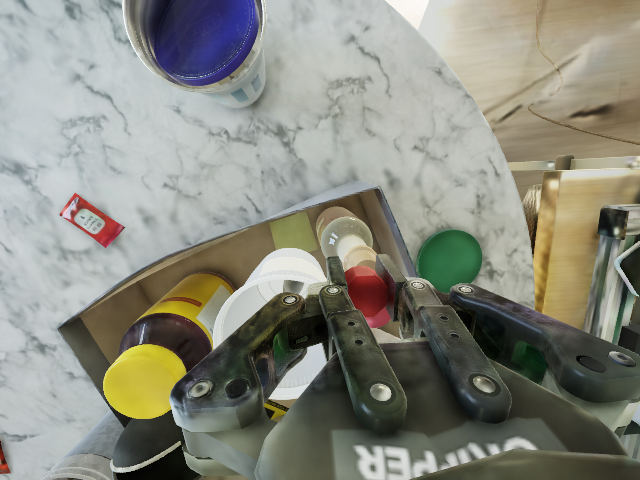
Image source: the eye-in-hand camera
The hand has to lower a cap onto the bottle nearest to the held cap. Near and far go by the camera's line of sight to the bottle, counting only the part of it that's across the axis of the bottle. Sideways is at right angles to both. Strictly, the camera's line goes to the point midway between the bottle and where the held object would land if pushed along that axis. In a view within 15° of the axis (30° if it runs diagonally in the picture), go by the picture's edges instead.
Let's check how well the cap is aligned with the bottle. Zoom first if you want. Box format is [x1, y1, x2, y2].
[290, 240, 390, 340]
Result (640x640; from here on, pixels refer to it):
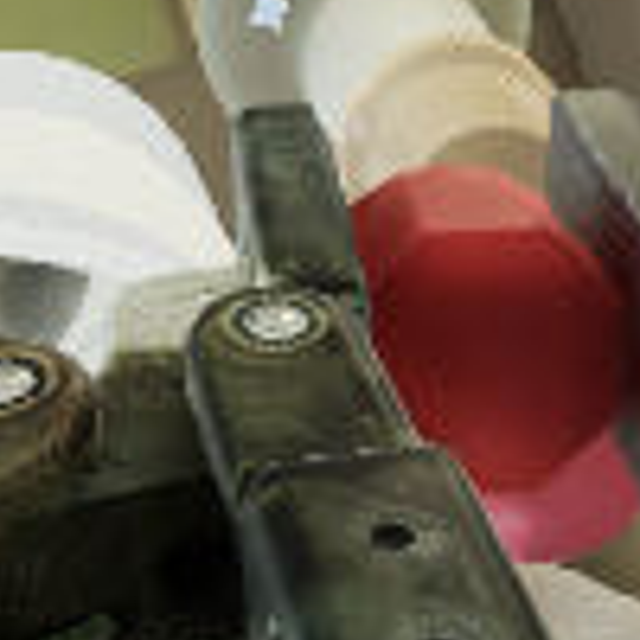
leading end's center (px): (446, 293)
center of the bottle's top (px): (493, 207)
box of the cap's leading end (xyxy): [309, 162, 580, 420]
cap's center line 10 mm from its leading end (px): (469, 341)
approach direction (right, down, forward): [-0.07, -0.22, 0.97]
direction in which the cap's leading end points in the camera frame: [-0.06, -0.23, 0.97]
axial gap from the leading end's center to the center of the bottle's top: 28.6 mm
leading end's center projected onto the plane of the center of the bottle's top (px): (389, 189)
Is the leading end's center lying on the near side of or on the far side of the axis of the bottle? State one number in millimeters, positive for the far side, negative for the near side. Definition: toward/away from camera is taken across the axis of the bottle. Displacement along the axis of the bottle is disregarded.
-7.5
